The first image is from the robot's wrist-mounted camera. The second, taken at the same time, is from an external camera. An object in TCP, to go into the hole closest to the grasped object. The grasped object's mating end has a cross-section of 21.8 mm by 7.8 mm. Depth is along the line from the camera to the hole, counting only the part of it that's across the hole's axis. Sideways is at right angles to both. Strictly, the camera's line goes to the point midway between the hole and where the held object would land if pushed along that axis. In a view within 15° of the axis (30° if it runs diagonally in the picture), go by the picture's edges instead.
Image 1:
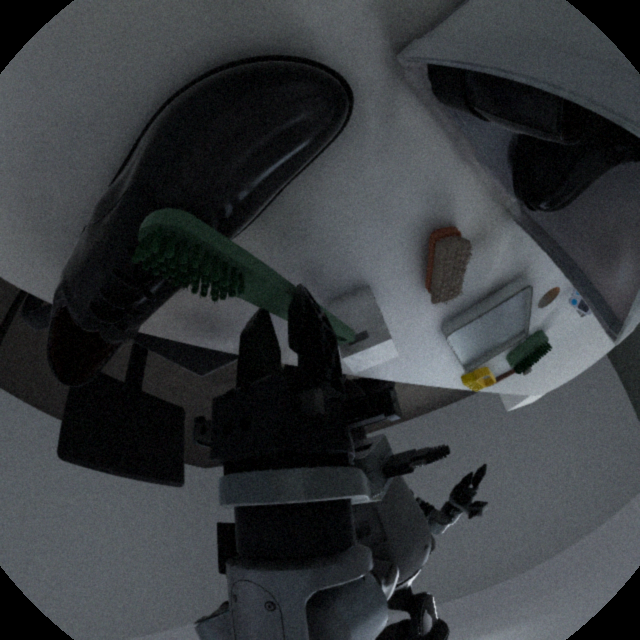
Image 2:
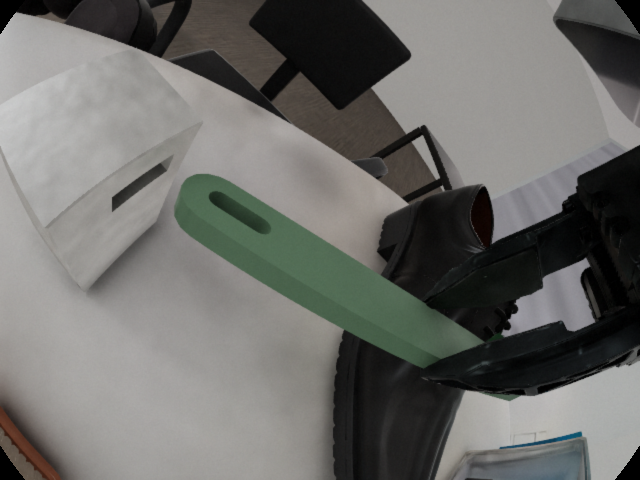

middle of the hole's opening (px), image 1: x=356, y=338
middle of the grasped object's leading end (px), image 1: x=348, y=339
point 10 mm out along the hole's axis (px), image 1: x=353, y=333
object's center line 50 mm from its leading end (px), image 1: x=321, y=323
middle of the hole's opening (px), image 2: x=142, y=181
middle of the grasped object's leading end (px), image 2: x=183, y=188
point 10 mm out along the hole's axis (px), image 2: x=164, y=206
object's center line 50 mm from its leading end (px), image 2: x=327, y=278
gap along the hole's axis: 10.3 mm
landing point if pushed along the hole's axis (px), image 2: x=160, y=163
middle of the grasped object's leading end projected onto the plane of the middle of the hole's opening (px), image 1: x=351, y=344
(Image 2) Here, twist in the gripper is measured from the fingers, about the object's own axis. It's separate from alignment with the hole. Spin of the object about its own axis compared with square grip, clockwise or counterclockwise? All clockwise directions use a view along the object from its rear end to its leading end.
clockwise
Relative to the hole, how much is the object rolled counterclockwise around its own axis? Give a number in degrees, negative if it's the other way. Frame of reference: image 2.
-17
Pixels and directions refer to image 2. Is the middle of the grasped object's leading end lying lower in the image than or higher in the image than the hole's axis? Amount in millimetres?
higher, 7.4 mm
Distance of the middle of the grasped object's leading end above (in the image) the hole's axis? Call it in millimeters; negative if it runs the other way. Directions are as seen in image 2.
7.4
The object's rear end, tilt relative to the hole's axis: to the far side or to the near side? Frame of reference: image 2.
near side
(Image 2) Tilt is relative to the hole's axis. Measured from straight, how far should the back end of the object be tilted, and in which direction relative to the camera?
6°, away from the camera
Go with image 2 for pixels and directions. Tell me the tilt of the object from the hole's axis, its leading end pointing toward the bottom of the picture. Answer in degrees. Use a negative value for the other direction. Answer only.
13
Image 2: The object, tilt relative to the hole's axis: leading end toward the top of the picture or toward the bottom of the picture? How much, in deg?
down, 13 degrees
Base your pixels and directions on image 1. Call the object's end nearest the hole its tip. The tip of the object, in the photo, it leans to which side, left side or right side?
right
